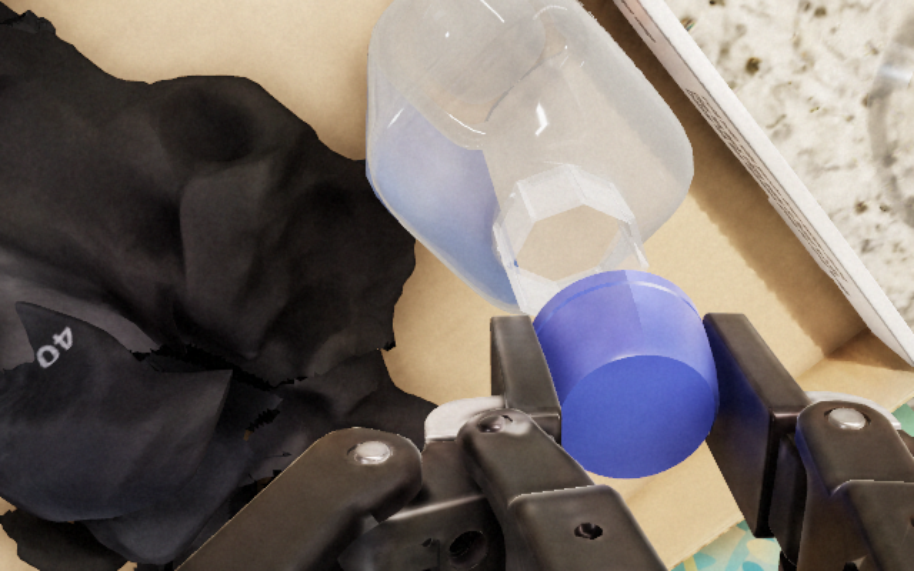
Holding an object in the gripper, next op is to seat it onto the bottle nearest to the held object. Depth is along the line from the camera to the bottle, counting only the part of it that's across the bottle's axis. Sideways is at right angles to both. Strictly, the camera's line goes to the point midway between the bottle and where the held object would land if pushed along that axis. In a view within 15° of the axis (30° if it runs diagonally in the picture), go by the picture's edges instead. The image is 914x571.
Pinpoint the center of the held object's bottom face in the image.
(612, 343)

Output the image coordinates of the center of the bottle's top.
(577, 264)

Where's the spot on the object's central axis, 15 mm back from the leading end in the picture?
(629, 394)

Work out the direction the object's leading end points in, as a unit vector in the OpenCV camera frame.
[-0.04, -0.51, 0.86]

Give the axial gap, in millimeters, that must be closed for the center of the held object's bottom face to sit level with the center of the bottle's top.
5.4 mm

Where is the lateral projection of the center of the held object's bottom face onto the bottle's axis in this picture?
(583, 278)

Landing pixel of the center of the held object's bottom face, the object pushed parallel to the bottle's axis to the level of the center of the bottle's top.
(605, 329)

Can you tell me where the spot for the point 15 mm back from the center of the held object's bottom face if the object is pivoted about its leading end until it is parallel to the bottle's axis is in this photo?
(633, 389)

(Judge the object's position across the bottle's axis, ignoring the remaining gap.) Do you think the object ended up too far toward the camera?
No

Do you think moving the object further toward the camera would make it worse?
No

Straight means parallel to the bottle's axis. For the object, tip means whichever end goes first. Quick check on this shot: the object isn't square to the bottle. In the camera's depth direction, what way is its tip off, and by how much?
Toward the camera, 3°

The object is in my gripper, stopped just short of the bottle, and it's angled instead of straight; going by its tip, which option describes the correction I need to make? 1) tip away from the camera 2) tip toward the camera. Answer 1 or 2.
1

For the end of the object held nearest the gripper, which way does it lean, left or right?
left

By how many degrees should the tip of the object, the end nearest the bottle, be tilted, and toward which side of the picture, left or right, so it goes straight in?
4° to the left
